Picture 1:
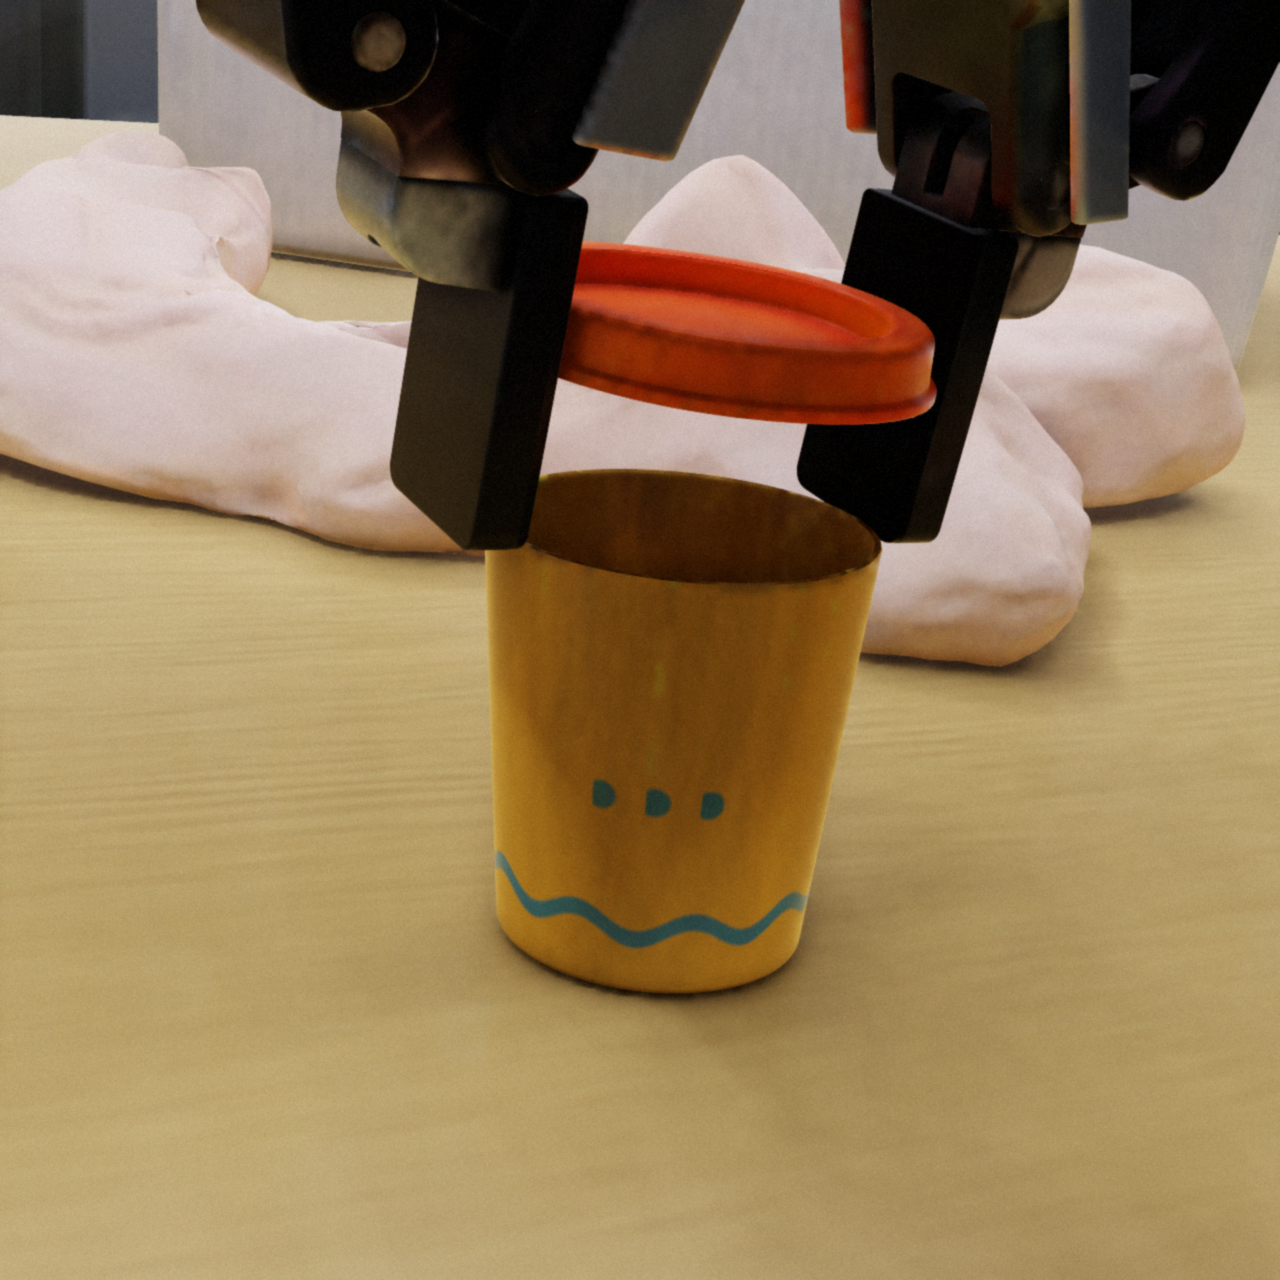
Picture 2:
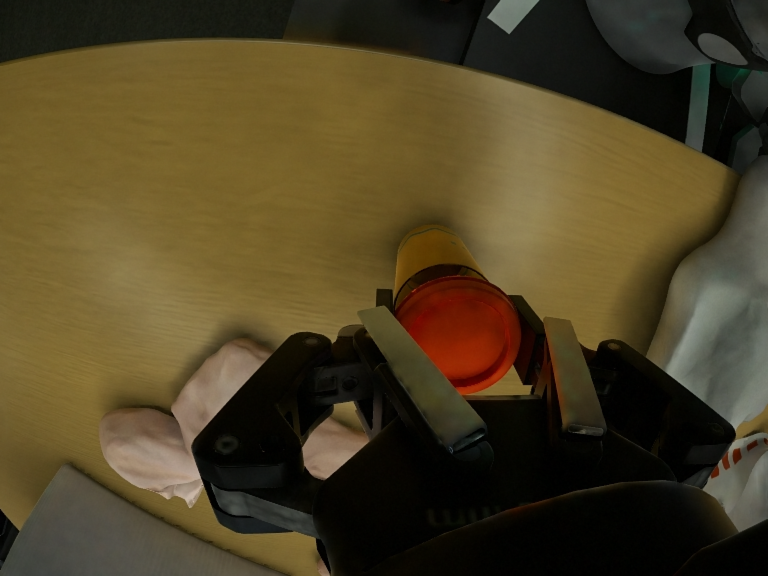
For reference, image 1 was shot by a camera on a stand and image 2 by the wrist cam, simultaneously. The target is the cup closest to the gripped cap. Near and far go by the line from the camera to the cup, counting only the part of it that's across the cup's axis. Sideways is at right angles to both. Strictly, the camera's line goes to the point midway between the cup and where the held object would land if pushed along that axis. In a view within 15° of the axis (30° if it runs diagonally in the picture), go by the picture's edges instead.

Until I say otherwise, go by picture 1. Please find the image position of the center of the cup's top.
(684,522)

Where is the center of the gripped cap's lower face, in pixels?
(700,359)

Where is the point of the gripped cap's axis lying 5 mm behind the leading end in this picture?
(707,315)

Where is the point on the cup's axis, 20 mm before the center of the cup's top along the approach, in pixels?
(702,352)

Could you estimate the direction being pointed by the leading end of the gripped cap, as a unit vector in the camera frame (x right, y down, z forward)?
[-0.15, 0.92, 0.37]

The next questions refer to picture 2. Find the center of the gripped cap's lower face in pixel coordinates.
(455,336)

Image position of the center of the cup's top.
(446,310)

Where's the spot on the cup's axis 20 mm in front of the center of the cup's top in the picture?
(455,336)

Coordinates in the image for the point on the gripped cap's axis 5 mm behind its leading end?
(457,343)

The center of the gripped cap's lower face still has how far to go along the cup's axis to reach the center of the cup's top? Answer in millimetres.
19.1 mm

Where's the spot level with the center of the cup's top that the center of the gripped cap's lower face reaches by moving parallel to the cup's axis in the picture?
(446,310)

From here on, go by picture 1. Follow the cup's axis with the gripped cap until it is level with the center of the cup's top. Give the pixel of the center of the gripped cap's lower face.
(683,521)

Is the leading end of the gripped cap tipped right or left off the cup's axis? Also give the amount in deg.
3° left

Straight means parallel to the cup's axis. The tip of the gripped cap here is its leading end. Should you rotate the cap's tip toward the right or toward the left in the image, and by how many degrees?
Toward the right, 3°

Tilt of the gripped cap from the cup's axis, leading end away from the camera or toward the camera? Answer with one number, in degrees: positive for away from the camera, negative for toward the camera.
1

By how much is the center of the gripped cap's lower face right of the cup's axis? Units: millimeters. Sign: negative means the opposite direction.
-0.1

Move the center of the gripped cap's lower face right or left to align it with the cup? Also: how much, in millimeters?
0.1 mm right
